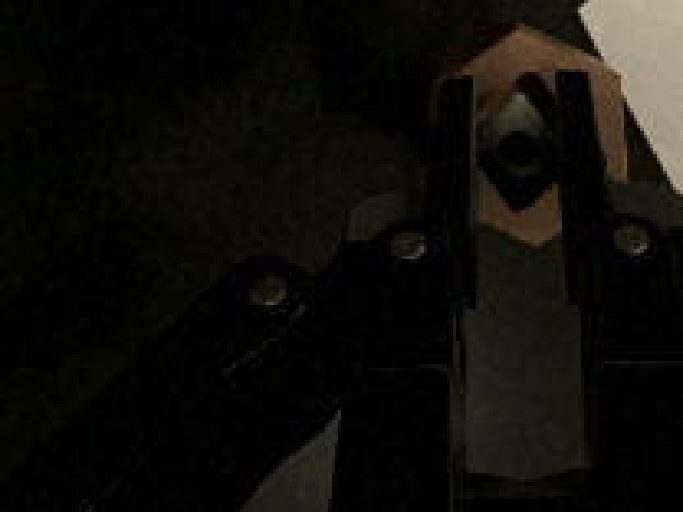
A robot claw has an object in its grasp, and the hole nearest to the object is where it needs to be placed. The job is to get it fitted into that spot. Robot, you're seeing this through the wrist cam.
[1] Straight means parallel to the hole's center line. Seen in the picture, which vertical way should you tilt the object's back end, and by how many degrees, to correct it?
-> Down, 6.7°
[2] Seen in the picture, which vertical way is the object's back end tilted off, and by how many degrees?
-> Up, 6.7°
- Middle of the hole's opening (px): (527, 140)
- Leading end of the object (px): (517, 145)
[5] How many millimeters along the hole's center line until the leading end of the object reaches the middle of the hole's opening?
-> Unclear when looking along the axis: roughly 0 to 9 mm. A look from the side would help.
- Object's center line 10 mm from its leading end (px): (517, 150)
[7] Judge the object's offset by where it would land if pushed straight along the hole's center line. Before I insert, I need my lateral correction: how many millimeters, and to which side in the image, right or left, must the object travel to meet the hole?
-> 2 mm, right
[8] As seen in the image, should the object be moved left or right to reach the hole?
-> Right
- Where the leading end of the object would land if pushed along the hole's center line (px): (517, 142)
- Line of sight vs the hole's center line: 11.8°
